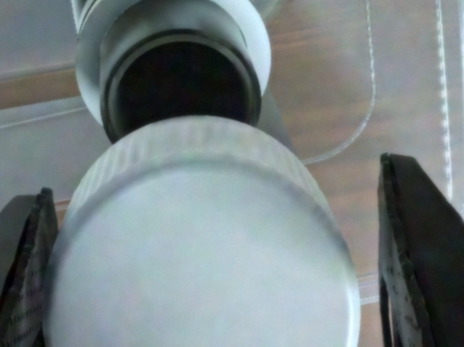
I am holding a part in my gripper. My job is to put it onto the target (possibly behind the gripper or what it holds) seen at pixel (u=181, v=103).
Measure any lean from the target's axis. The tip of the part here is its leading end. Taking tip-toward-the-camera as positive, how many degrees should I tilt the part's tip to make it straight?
14 degrees

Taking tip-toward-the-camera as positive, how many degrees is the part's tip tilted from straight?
-14 degrees

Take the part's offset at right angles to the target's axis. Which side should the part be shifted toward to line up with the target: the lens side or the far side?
the lens side

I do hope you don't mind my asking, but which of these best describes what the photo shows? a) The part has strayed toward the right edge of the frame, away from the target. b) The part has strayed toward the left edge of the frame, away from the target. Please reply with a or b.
b

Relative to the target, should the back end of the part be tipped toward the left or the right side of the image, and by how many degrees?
Toward the right side, 2 degrees
